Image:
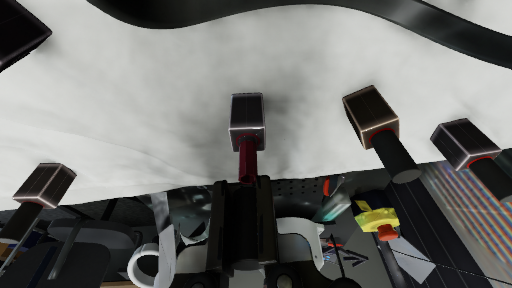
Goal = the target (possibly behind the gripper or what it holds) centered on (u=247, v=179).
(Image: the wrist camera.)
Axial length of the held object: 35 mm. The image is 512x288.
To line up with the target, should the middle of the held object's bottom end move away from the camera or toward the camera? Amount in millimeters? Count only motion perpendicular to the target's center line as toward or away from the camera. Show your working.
Leading end at [247, 194], target at [247, 179]
Gap along the axis ≈ 15.3 mm
Pushed straight on, it lands at [247, 171]
Its miss has a component of 7.4 px toward the camera
Scale that way ≈ 0.88 px/mm
Offset = 7.4 / 0.88 = 8.4 mm
Answer: 8.4 mm away

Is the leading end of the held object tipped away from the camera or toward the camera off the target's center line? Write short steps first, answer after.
Leading end at [247, 194]
30 mm back along its center line: [248, 253]
If it were straight, that would be at [248, 254]
The difference has a component of 1.1 px toward the camera
At about 0.56 px/mm, that's 1.1 / 0.56 = 2.0 mm
Its back end leans asin(2.0 / 30) = 4° that way, so its leading end points away from the camera
Answer: away
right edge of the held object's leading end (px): [262, 194]
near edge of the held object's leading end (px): [247, 186]
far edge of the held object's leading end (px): [247, 202]
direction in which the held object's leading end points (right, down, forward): [-0.04, -0.70, 0.71]
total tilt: 4°
